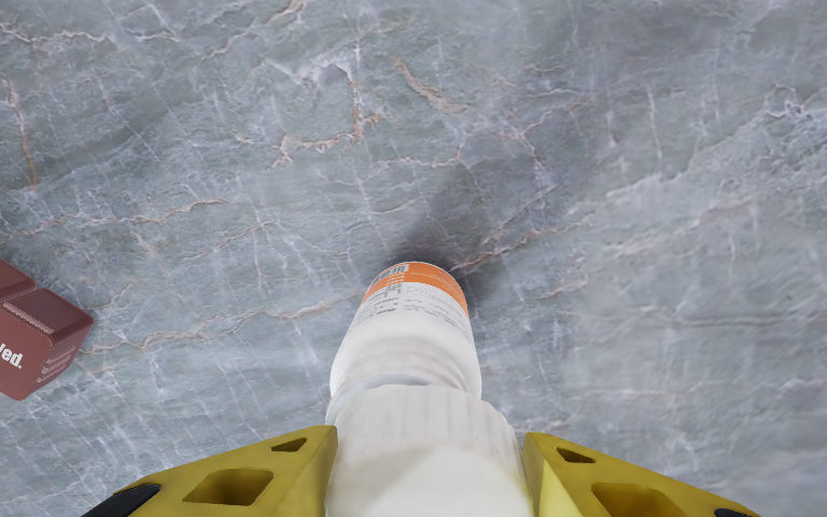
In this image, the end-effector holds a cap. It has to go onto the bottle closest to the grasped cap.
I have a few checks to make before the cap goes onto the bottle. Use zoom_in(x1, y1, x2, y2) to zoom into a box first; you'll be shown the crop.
zoom_in(300, 97, 720, 517)
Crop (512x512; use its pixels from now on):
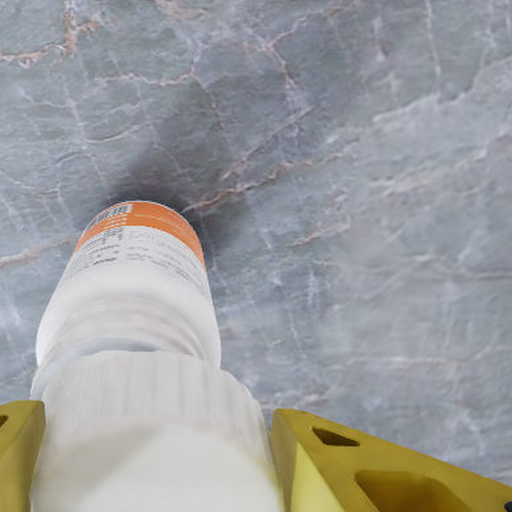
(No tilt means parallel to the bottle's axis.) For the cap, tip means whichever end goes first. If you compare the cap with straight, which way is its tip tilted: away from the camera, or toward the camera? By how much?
Toward the camera, 4.4 degrees
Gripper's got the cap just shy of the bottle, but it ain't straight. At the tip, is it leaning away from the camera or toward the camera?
Toward
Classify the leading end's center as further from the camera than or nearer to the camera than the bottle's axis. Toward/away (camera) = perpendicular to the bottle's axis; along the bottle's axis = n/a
Further
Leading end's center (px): (156, 441)
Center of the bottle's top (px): (119, 421)
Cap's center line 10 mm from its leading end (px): (155, 490)
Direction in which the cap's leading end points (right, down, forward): [0.05, -0.35, 0.94]
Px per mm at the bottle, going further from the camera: 4.3
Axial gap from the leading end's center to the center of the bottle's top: 2 mm
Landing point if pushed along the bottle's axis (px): (156, 432)
